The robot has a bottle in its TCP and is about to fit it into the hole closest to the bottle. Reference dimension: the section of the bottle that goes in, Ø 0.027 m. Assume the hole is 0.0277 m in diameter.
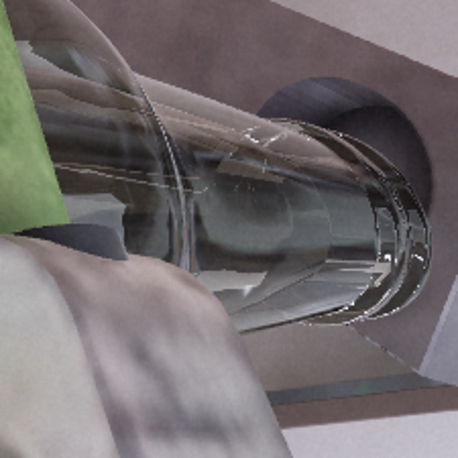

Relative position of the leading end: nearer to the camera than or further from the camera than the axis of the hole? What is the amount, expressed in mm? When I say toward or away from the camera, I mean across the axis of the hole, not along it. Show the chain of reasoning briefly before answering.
Leading end at [340, 221], hole at [333, 165]
Gap along the axis ≈ 4.5 mm
Pushed straight in, it lands at [354, 227]
Its miss has a component of 36.5 px nearer to the camera
Scale that way ≈ 7.26 px/mm
Offset = 36.5 / 7.26 = 5.0 mm
Answer: Nearer, 5.0 mm
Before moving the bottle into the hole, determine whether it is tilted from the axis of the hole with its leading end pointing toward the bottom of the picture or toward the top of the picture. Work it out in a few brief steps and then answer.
Leading end at [340, 221]
50 mm back along its center line: [150, 205]
If it were straight, that would be at [148, 144]
The difference has a component of 54.7 px toward the bottom of the picture
At about 7.96 px/mm, that's 54.7 / 7.96 = 6.9 mm
Its tail end leans asin(6.9 / 50) = 8° that way, so its leading end points toward the top of the picture
Answer: Up
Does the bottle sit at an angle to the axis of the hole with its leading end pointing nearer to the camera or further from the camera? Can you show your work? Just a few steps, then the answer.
Leading end at [340, 221]
50 mm back along its center line: [150, 205]
If it were straight, that would be at [148, 144]
The difference has a component of 16.9 px nearer to the camera
At about 7.58 px/mm, that's 16.9 / 7.58 = 2.2 mm
Its tail end leans asin(2.2 / 50) = 3° that way, so its leading end points further from the camera
Answer: Further
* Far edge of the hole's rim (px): [249, 131]
